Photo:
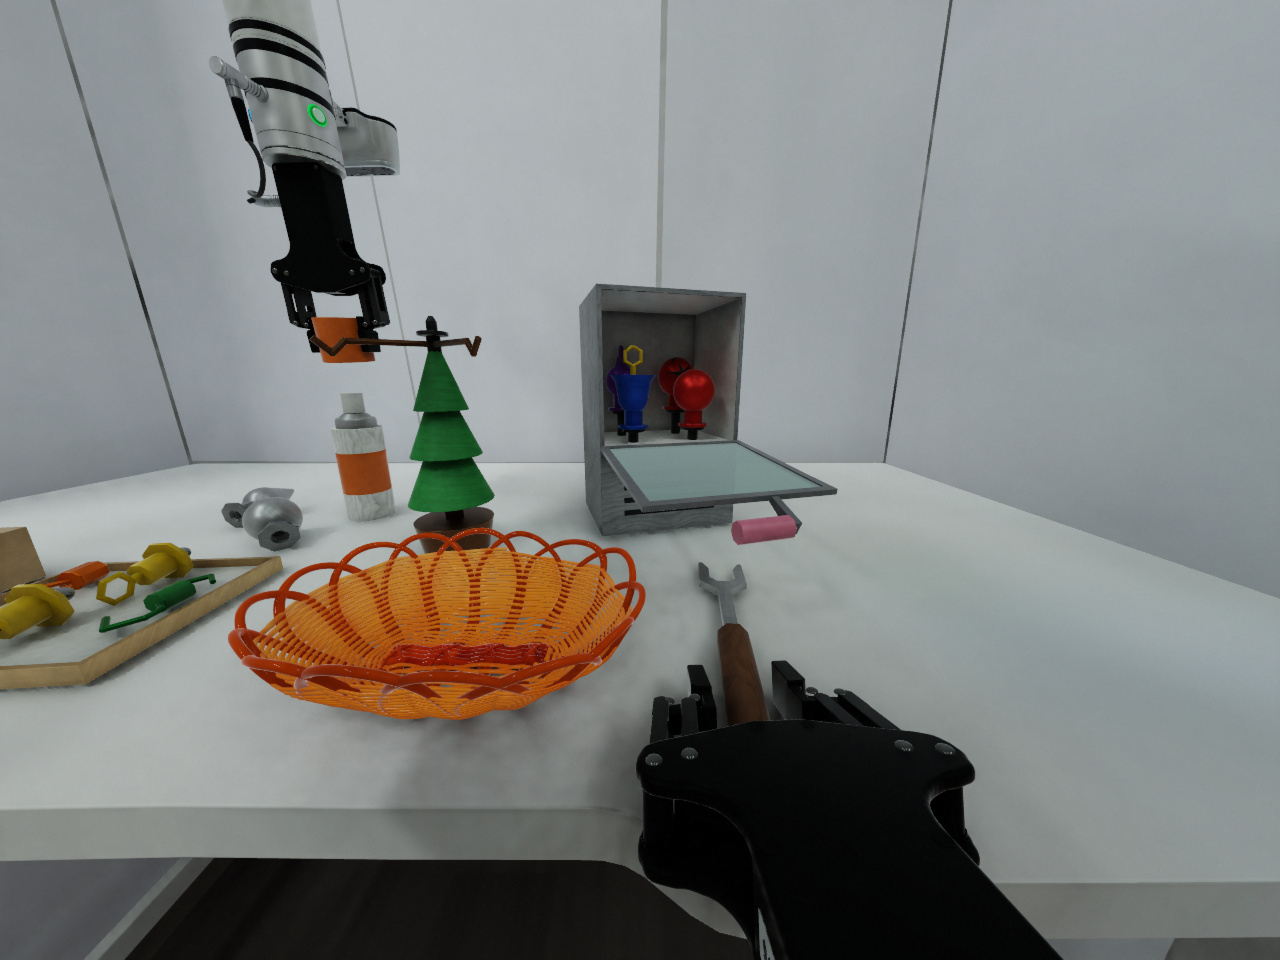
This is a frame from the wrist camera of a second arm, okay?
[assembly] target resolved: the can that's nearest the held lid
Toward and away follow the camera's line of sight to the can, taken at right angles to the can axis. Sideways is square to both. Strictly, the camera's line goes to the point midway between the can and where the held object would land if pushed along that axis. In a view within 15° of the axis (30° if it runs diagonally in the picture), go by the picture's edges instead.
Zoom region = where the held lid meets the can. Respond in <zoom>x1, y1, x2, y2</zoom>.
<zoom>310, 290, 440, 420</zoom>
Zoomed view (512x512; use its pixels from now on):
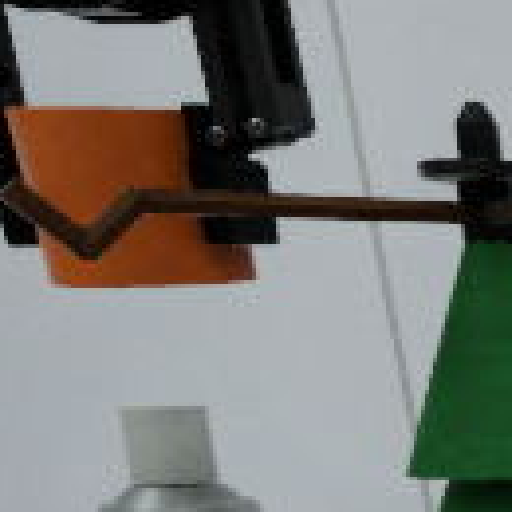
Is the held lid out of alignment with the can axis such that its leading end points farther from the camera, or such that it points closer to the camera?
Farther
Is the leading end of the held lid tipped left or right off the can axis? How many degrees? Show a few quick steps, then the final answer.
Leading end at (158, 281)
30 mm back along its center line: (127, 154)
If it were straight, that would be at (136, 155)
The difference has a component of 8.6 px left
At about 5.02 px/mm, that's 8.6 / 5.02 = 1.7 mm
Its tail end leans asin(1.7 / 30) = 3° that way, so its leading end points right
Answer: 3 degrees right
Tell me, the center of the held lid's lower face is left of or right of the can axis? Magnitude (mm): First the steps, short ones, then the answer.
Leading end at (158, 281), can at (162, 405)
Gap along the axis ≈ 30.2 mm
Pushed straight on, it lands at (179, 404)
Its miss has a component of 17.6 px right
Scale that way ≈ 4.79 px/mm
Offset = 17.6 / 4.79 = 3.7 mm
Answer: 3.7 mm right
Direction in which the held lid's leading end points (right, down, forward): [0.00, 0.94, 0.34]
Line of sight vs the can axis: 88 degrees
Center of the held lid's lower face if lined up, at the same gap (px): (140, 280)
